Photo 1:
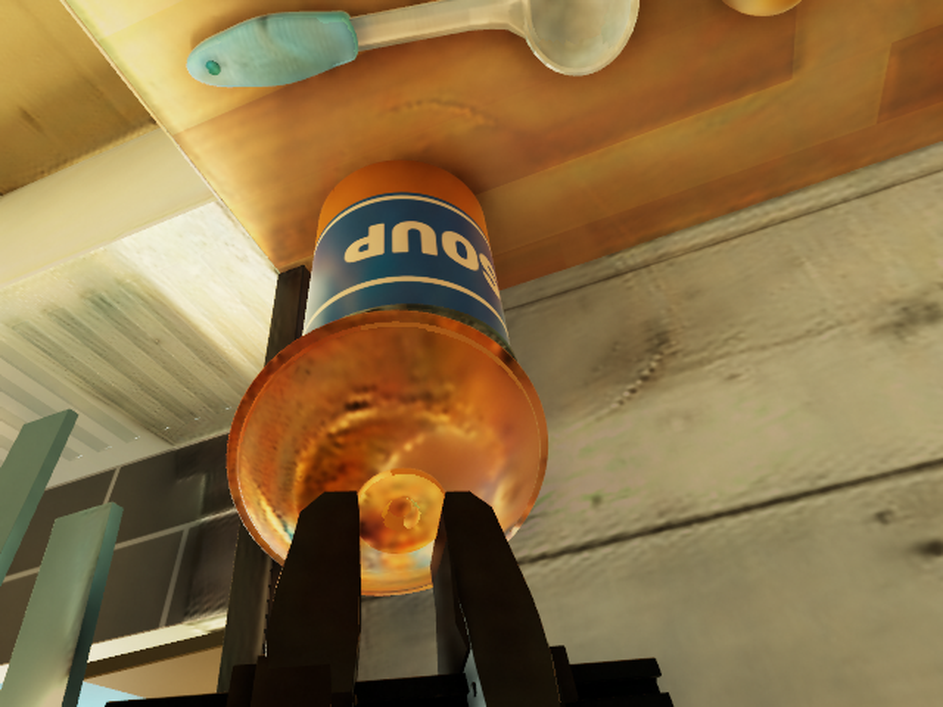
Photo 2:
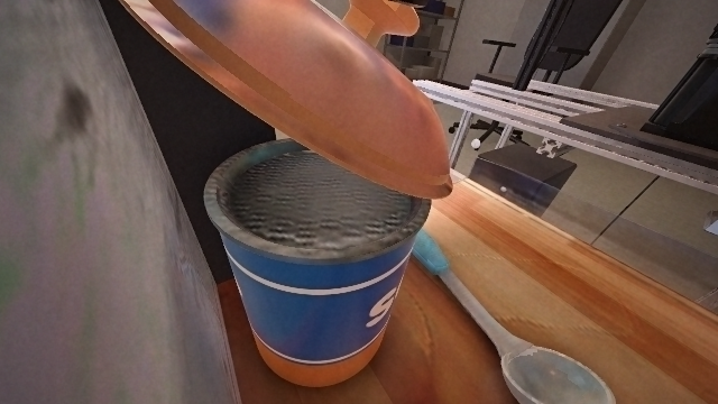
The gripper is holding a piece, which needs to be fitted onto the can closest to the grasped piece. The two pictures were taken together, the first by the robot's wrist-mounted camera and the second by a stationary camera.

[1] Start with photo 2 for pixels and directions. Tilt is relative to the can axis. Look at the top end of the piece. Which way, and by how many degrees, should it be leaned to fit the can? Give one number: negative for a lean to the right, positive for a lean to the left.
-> +28.3°

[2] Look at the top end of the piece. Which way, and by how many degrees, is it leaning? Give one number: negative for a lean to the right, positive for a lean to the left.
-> -28.3°

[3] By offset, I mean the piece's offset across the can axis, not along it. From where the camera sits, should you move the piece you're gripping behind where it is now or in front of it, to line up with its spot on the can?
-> In front

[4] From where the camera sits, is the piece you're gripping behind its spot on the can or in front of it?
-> Behind
